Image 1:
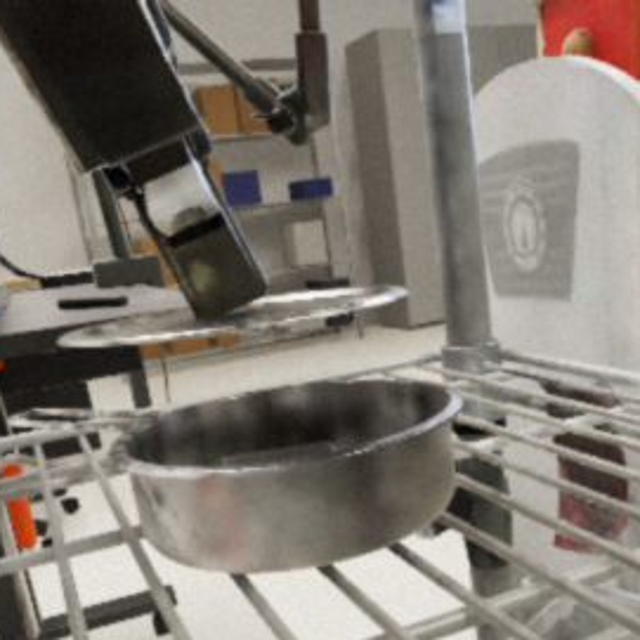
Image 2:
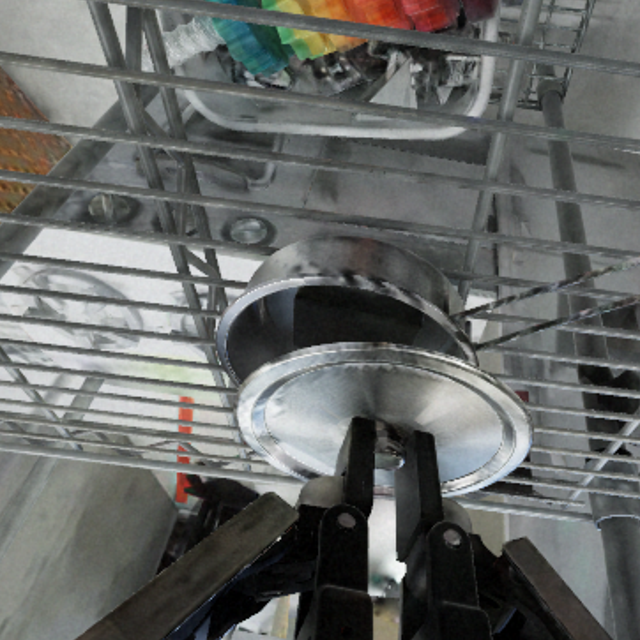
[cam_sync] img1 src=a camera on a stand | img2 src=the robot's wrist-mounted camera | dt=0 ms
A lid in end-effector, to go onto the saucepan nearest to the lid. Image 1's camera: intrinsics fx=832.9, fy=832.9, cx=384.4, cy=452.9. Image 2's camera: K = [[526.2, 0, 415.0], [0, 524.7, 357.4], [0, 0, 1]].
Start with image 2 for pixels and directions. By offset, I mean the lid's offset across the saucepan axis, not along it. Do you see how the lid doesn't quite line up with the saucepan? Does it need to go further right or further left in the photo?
It needs to go further left.
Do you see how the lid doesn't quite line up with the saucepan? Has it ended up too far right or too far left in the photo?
It's ended up too far right.
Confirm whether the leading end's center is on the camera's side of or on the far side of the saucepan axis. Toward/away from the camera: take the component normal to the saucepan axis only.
Camera's side
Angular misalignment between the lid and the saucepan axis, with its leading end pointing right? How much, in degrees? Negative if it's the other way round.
-1
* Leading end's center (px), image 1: (238, 319)
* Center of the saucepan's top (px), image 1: (288, 415)
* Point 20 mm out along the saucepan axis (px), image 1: (277, 345)
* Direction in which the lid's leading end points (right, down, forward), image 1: [0.13, 0.96, 0.26]
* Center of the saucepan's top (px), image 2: (347, 374)
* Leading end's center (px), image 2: (384, 433)
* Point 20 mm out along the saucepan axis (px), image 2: (338, 418)
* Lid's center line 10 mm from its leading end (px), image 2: (381, 460)
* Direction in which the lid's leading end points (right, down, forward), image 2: [0.06, -0.78, 0.62]
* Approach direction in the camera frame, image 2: [0.08, -0.78, 0.63]
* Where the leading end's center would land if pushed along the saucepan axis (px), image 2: (392, 371)
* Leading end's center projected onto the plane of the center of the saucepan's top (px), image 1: (254, 409)
